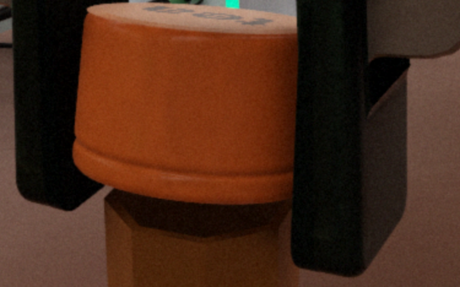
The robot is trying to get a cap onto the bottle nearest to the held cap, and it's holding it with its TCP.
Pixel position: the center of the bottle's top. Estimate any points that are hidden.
[200, 196]
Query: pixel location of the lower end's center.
[190, 173]
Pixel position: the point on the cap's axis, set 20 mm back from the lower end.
[202, 22]
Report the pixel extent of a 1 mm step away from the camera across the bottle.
3.3
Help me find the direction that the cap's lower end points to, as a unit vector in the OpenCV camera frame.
[-0.06, 0.99, 0.15]
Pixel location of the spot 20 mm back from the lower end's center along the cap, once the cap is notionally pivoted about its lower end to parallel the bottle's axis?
[187, 28]
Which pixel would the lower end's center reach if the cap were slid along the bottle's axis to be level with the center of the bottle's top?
[191, 204]
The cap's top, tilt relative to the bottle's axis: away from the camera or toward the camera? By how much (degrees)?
Away, 11°
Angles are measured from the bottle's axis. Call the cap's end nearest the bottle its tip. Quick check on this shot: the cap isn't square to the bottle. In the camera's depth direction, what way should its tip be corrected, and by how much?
Away from the camera, 11°
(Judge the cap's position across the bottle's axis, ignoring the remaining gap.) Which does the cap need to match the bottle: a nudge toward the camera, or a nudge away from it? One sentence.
It needs a nudge away from the camera.
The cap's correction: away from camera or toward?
Away from the camera.
